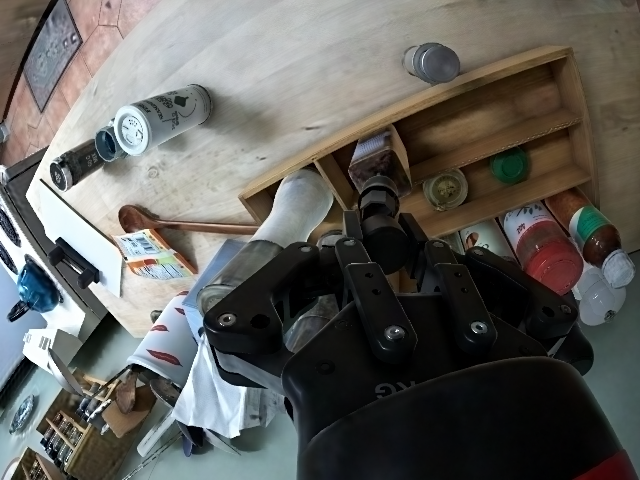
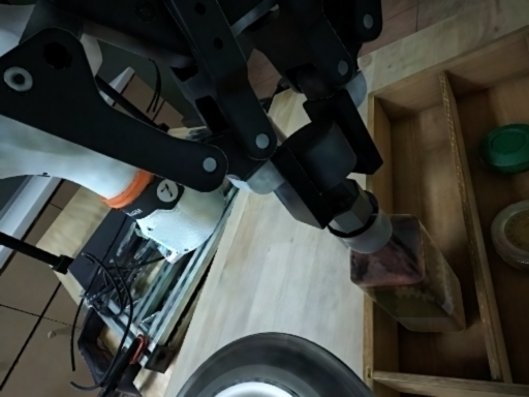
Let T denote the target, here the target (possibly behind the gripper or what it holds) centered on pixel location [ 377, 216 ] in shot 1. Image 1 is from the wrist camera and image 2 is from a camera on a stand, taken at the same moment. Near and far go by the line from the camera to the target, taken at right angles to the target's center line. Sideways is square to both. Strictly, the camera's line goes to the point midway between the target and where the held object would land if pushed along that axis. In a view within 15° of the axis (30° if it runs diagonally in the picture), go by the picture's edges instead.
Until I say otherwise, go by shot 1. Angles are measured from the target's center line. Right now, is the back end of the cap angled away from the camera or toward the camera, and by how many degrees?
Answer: Toward the camera, 11 degrees
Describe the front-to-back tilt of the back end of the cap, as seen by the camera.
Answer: Leaning toward the camera
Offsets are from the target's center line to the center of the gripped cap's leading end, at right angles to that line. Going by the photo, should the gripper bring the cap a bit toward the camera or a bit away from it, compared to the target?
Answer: A bit toward the camera, 3.5 mm.
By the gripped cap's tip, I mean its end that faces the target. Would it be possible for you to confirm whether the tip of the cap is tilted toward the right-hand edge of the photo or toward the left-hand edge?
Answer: It is tilted toward the left-hand edge.
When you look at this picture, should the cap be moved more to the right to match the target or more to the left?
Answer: left
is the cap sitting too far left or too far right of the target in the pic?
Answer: too far right
